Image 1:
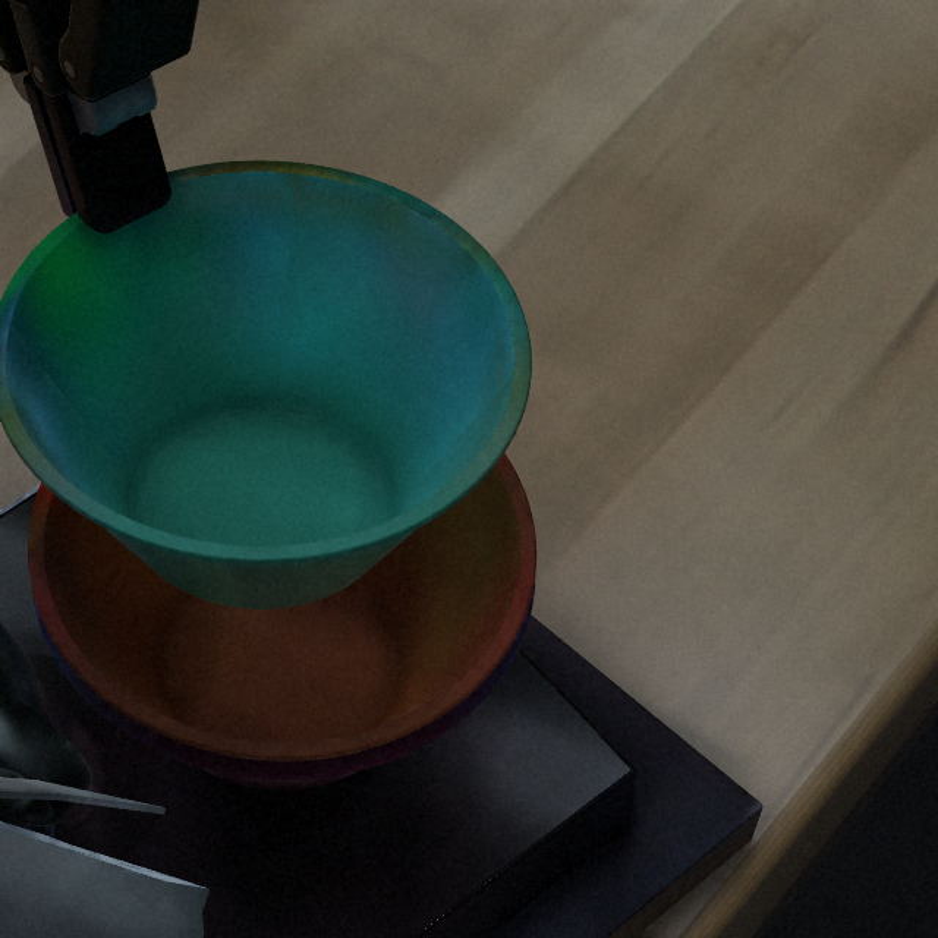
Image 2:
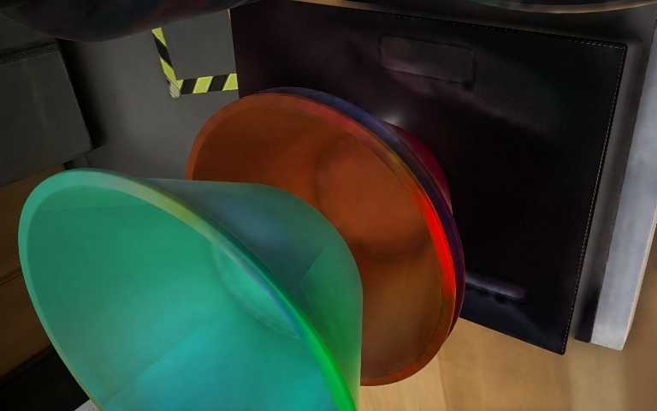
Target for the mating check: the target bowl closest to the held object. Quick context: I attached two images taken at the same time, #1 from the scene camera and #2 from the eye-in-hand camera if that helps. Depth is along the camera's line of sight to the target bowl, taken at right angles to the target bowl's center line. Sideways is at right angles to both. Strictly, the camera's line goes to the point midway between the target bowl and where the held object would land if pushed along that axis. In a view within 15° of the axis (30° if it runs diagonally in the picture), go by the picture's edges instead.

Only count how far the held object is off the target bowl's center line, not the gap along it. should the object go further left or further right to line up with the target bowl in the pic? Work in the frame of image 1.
further right
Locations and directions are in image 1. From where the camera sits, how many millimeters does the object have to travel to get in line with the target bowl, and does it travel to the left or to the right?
5.4 mm, to the right
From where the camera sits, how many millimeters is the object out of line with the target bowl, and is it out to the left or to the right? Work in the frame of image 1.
5.4 mm, to the left
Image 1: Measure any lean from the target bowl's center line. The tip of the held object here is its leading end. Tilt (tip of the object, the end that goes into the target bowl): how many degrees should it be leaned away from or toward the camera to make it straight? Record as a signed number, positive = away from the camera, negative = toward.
3°
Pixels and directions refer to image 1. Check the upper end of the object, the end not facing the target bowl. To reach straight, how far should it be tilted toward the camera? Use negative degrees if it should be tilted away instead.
3°
